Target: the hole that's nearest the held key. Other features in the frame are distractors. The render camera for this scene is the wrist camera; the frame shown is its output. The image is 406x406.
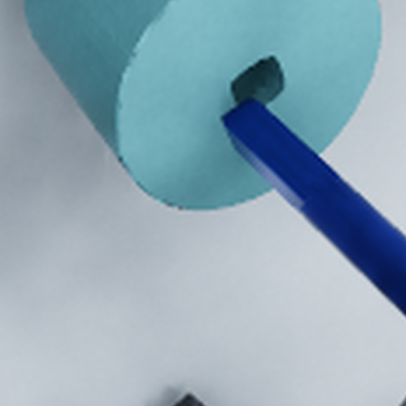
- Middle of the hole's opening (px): (258, 85)
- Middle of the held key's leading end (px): (237, 117)
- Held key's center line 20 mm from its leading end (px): (295, 171)
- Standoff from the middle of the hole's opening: 2.5 mm
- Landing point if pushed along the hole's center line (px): (231, 110)
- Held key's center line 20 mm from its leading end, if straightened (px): (291, 173)

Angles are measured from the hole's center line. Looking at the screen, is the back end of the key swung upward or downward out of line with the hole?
upward

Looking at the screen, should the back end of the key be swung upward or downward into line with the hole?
downward
